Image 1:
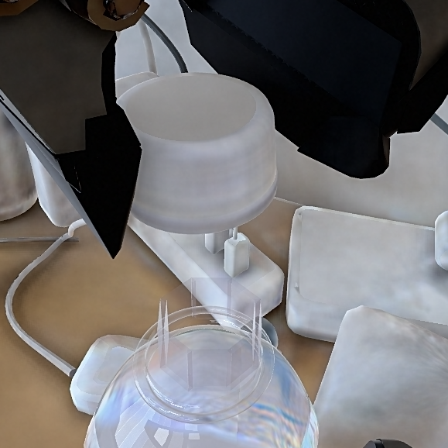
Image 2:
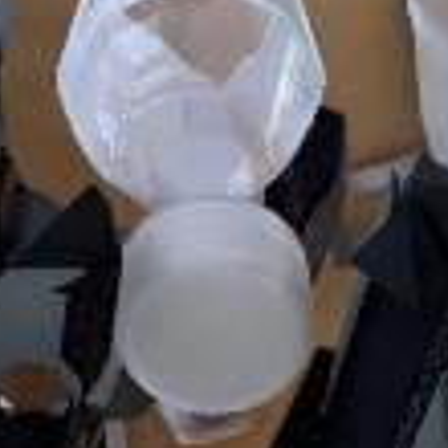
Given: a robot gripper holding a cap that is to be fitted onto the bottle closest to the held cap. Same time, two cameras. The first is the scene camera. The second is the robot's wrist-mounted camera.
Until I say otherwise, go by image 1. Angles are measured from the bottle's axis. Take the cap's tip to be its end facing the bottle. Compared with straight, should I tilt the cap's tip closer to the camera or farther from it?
Farther from the camera.
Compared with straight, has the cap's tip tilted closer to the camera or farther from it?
Closer to the camera.
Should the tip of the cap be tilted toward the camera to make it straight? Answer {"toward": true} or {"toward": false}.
{"toward": false}
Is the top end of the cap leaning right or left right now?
Left
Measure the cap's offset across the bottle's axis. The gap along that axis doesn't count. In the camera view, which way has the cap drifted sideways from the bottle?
To the left
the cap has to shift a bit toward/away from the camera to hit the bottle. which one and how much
toward, 2 mm
